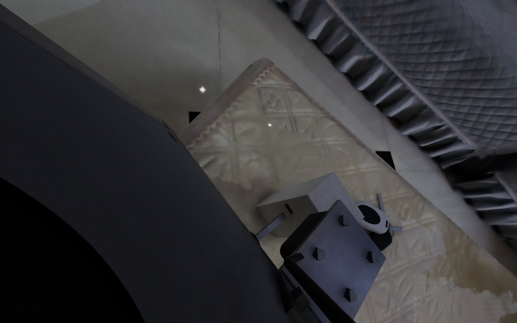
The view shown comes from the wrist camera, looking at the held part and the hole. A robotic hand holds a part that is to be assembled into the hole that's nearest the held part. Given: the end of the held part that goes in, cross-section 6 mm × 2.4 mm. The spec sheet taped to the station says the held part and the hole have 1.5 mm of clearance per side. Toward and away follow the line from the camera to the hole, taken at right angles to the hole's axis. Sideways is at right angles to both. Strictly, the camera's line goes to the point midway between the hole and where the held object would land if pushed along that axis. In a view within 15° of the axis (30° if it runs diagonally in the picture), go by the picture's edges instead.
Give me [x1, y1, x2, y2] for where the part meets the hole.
[220, 170, 320, 270]
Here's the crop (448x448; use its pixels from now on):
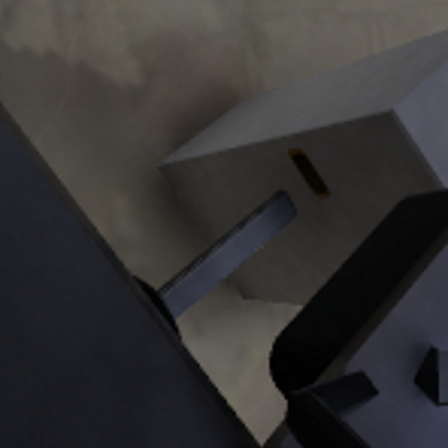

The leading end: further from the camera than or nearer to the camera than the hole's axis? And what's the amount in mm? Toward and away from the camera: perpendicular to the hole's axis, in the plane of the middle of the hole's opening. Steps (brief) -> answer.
Leading end at [290, 200], hole at [309, 173]
Gap along the axis ≈ 5.0 mm
Pushed straight in, it lands at [308, 185]
Its miss has a component of 7.9 px further from the camera
Scale that way ≈ 2.32 px/mm
Offset = 7.9 / 2.32 = 3.4 mm
Final answer: 3.4 mm further
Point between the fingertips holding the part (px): [114, 350]
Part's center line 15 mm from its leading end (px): [229, 251]
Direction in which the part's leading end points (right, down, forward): [0.77, -0.51, 0.38]
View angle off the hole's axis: 64°
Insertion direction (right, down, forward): [0.76, -0.47, 0.45]
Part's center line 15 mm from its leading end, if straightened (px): [231, 250]
